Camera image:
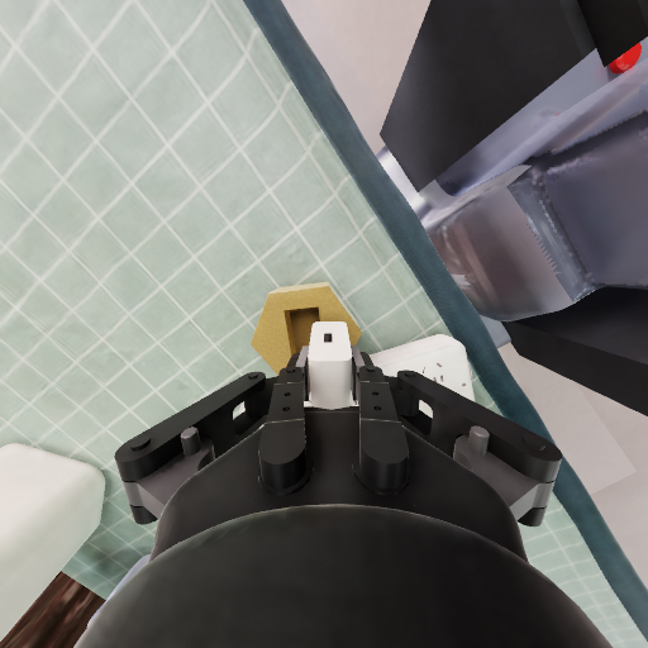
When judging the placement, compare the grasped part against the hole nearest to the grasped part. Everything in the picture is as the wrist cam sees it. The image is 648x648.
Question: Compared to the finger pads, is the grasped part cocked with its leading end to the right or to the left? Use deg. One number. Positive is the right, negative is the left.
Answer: 0
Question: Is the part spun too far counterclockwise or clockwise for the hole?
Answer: Clockwise
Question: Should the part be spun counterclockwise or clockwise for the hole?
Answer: Counterclockwise
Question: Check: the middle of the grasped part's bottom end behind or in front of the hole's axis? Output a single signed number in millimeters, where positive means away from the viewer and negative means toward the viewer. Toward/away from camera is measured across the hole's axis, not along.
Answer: 2.7
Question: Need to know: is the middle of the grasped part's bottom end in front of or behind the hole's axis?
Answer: Behind
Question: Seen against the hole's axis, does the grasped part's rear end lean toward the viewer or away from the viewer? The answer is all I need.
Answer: Away
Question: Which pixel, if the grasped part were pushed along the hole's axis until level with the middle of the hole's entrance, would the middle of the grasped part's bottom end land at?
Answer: [329, 345]
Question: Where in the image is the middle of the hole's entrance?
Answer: [305, 338]
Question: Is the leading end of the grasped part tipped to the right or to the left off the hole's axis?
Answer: Left
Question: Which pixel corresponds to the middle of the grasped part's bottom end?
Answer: [329, 348]
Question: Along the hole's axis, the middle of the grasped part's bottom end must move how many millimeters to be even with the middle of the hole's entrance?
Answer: Unclear from this far: about 0 to 19 mm. A closer look would help.
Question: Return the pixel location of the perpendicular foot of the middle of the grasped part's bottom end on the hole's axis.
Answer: [304, 341]
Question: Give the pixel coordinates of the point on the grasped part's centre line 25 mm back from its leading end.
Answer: [330, 367]
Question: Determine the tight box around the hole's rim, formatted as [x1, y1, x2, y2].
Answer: [283, 306, 325, 368]
